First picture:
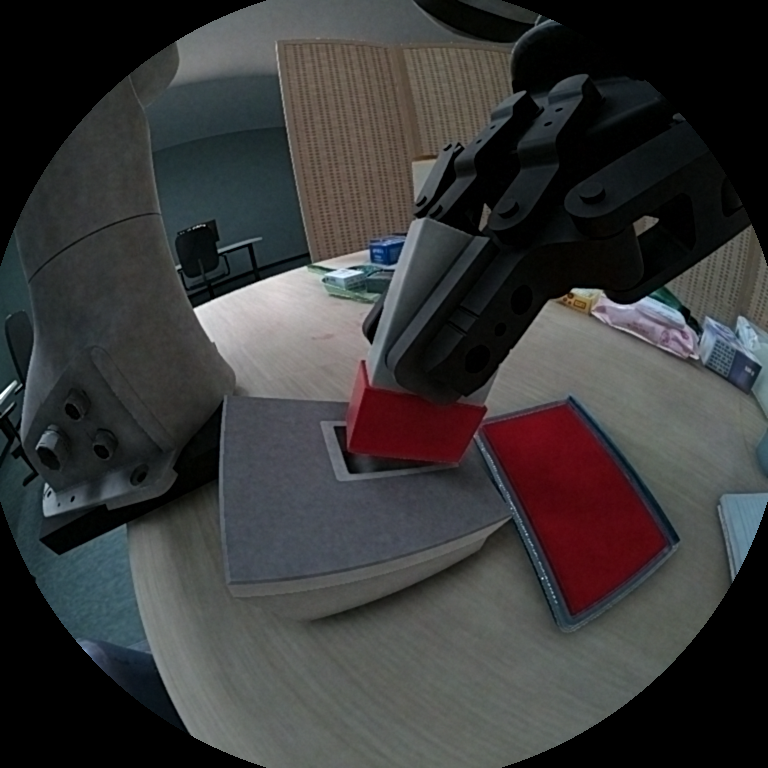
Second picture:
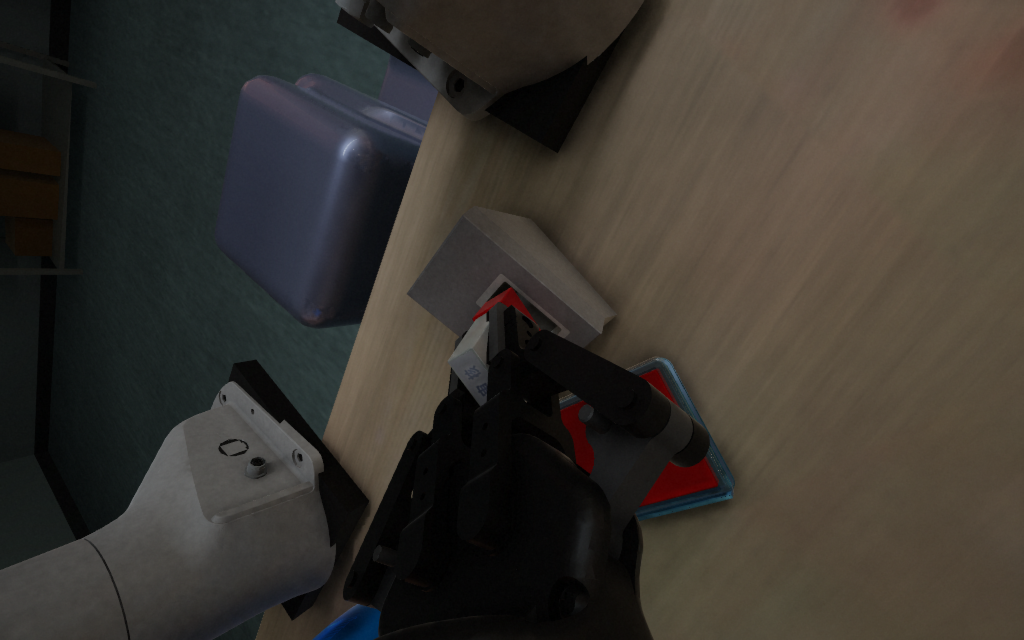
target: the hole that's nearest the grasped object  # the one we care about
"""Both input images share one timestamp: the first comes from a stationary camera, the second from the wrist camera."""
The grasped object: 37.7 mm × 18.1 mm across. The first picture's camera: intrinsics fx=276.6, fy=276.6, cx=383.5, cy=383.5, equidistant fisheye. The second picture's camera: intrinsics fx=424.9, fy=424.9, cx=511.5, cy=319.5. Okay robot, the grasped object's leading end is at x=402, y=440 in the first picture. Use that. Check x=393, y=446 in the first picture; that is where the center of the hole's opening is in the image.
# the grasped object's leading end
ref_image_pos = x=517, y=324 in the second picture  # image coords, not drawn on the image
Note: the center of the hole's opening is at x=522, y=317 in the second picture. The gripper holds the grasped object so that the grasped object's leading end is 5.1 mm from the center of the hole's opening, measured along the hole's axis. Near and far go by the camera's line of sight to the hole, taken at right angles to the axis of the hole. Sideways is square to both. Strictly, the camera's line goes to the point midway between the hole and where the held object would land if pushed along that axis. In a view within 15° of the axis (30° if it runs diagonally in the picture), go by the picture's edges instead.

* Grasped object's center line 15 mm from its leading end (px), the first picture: x=417, y=403
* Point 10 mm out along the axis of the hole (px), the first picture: x=405, y=426
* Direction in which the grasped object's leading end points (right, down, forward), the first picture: [-0.27, 0.86, 0.43]
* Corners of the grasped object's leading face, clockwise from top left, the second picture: x=484, y=303, x=511, y=286, x=551, y=345, x=523, y=359
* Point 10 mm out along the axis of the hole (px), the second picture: x=517, y=326
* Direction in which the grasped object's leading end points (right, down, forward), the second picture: [0.22, -0.37, 0.90]
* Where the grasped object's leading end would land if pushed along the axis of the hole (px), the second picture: x=520, y=319
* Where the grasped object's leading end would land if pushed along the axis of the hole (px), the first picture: x=396, y=450

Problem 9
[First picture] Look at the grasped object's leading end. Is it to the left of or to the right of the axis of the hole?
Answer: Right

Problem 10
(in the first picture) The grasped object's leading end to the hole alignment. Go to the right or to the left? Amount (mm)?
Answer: Left, 1.6 mm

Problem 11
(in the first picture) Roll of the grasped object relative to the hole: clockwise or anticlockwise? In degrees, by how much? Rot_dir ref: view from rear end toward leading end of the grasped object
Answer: Clockwise, 16°

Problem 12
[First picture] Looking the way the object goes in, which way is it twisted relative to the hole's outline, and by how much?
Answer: Clockwise, 16°

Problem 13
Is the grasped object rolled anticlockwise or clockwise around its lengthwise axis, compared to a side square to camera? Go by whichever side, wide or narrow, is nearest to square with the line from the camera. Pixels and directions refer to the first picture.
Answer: Anticlockwise

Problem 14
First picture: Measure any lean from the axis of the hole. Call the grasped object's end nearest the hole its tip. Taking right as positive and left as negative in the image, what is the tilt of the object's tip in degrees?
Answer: 7°

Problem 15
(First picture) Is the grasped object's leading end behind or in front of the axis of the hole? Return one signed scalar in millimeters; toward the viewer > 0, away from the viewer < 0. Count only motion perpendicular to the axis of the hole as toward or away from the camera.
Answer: 1.2

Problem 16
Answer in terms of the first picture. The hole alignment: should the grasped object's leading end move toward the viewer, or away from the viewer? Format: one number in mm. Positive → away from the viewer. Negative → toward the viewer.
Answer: 1.2

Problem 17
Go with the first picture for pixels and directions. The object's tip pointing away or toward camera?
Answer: toward

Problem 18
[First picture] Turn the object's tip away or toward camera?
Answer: away
